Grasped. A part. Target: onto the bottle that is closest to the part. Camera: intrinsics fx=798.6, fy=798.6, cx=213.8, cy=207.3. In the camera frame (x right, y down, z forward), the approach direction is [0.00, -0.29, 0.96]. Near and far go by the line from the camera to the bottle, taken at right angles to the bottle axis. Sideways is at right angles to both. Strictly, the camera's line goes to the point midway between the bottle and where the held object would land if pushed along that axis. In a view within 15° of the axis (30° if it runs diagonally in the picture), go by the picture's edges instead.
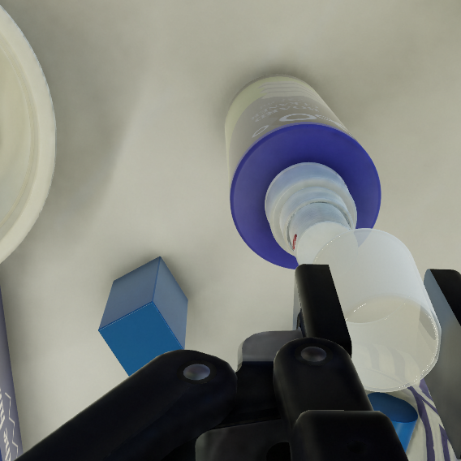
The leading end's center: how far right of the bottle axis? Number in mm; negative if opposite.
5.5
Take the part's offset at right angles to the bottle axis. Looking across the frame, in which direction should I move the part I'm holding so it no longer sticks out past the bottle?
To the left.
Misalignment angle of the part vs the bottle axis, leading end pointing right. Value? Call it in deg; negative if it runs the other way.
2
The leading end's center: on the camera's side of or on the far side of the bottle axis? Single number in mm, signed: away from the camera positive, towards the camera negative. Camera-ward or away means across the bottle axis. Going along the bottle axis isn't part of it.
-4.3
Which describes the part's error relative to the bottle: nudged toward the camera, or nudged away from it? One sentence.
It's nudged toward the camera.
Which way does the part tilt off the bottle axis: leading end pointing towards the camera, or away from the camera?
Towards
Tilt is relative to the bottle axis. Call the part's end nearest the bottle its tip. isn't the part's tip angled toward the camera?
yes
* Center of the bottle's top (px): x=327, y=251
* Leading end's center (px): x=362, y=277
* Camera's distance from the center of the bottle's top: 22.1 cm
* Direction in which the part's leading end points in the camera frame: [0.02, -0.33, 0.94]
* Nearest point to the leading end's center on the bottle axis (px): x=347, y=302
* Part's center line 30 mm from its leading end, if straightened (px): x=389, y=335
